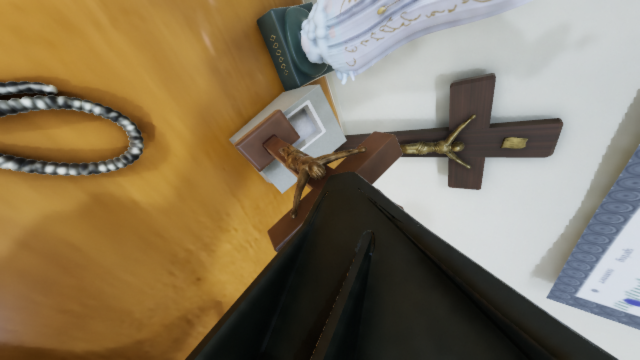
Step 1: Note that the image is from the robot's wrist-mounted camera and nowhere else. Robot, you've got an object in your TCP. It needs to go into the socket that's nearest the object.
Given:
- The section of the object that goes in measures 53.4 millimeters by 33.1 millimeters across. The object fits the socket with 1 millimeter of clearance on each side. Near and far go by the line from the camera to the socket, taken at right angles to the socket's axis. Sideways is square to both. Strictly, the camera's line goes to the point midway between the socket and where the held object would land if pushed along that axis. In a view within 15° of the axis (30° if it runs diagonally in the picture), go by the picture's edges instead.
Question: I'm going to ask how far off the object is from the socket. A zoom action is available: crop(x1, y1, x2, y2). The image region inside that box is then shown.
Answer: crop(160, 50, 350, 240)
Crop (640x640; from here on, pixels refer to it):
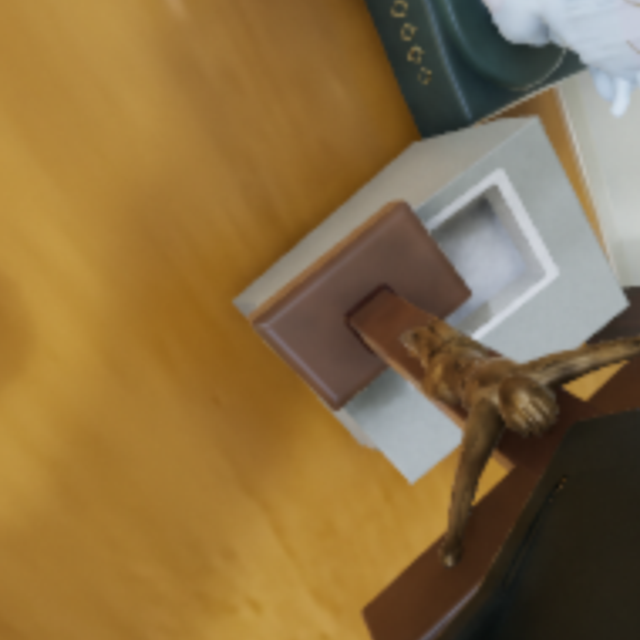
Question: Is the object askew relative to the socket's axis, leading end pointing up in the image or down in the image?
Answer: Down
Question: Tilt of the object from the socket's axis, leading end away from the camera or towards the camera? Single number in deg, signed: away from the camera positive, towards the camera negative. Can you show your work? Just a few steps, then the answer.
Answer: If it were straight, the object would be seen about 17° from end-on
It's seen about 14° from end-on
Its rear end leans 17 - 14 = 3° towards the camera, so its leading end points away from the camera
=> 3
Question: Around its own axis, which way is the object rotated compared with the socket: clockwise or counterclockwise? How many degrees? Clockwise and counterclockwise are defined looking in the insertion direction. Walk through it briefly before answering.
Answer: Across its leading end, its midline runs from (288, 361) to (427, 246)
Matched to the socket, that would run from (286, 359) to (429, 248)
So it's rolled about 2° counterclockwise
=> Counterclockwise, 2°
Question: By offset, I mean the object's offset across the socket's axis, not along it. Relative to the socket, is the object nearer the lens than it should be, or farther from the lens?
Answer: Nearer
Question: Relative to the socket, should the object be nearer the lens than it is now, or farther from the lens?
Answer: Farther
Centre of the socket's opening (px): (456, 282)
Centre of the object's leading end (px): (359, 302)
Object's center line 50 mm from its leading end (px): (406, 330)
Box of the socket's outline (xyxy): [351, 181, 547, 377]
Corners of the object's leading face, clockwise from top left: (244, 317), (392, 198), (460, 290), (327, 402)
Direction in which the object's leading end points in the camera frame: [-0.45, -0.30, 0.84]
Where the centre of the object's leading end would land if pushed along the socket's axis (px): (356, 300)
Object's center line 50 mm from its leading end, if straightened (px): (410, 345)
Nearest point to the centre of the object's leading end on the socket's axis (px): (460, 284)
